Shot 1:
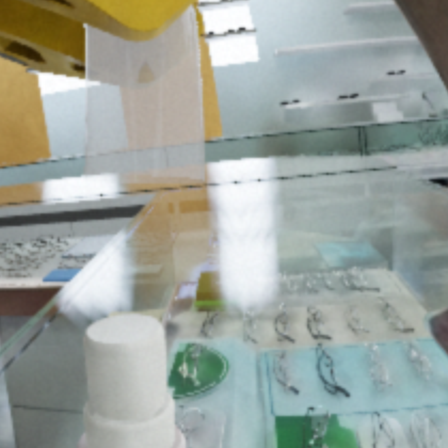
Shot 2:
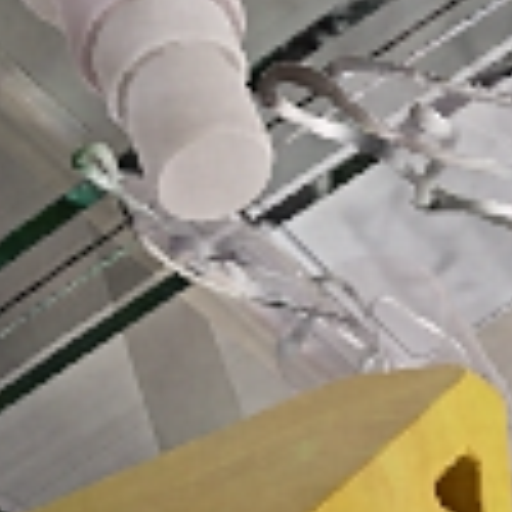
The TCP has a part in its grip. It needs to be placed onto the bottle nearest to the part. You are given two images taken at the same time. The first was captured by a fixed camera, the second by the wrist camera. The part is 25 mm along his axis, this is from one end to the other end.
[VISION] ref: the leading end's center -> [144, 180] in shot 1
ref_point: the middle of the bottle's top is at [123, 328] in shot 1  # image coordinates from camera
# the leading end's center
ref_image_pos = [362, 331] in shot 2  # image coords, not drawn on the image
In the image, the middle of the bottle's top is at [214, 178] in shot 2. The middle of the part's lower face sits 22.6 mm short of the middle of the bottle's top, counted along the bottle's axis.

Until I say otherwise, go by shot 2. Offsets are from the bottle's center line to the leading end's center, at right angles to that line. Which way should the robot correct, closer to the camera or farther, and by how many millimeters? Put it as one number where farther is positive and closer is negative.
-1.9 mm

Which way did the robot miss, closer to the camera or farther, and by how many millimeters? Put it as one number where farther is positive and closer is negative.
+1.9 mm

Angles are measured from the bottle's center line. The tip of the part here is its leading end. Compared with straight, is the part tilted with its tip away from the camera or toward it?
It's tilted with its tip away from the camera.

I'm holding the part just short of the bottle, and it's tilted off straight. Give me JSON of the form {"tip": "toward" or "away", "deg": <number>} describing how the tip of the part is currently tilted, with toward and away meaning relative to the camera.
{"tip": "away", "deg": 12}
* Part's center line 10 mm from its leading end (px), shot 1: [144, 106]
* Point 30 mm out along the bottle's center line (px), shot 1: [100, 130]
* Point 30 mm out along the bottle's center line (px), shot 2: [312, 415]
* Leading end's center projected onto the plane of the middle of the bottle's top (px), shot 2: [285, 162]
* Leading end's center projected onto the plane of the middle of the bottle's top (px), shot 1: [158, 337]
